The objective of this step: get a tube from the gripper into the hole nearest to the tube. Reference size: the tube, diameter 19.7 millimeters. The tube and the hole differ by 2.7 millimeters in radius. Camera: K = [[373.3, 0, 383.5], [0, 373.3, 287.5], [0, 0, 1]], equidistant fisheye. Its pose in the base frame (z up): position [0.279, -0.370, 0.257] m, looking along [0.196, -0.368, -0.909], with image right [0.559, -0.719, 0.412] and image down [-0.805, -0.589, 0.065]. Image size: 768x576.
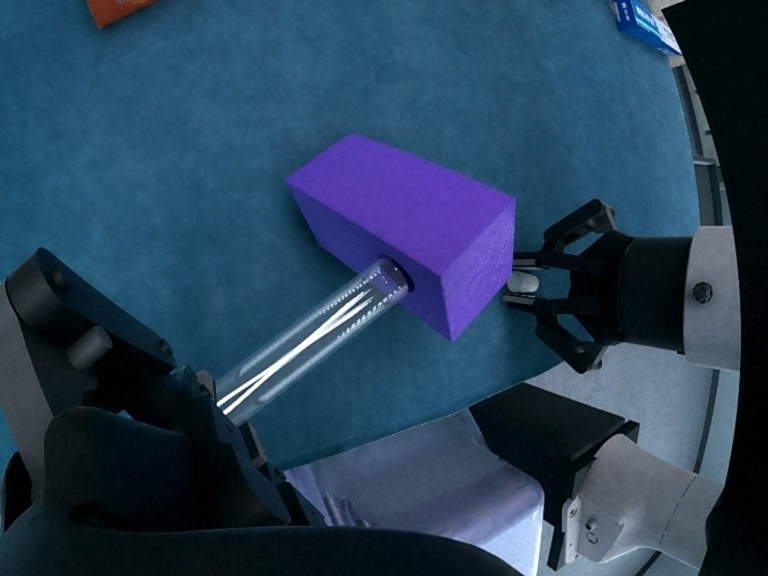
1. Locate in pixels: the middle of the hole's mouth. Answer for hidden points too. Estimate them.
(396, 273)
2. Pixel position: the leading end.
(393, 276)
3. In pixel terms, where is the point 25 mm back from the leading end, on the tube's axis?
(349, 309)
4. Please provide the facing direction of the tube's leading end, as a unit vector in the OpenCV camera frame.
[0.74, -0.57, 0.35]
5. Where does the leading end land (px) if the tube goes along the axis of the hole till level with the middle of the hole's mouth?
(404, 266)
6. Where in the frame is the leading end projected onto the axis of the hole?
(386, 282)
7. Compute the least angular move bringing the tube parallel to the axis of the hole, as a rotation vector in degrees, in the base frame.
[-1, -3, 7]
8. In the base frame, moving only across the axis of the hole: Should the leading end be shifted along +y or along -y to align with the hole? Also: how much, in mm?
4.3 mm -y
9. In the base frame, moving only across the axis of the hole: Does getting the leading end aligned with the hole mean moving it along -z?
Yes
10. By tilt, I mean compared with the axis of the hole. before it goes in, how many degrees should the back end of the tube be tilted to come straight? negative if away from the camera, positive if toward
-5°
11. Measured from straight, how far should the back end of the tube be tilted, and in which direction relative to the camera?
5°, away from the camera
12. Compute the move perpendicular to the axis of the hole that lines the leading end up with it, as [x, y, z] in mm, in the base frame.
[-0.9, -4.3, -13.7]
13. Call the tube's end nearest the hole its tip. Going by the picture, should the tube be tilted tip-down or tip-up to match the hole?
tip-up
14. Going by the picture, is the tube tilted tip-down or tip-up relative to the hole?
tip-down
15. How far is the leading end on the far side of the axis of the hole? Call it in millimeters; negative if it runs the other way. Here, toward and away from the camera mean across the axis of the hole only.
-14.4
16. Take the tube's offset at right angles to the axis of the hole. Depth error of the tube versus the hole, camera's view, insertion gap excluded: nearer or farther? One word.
nearer
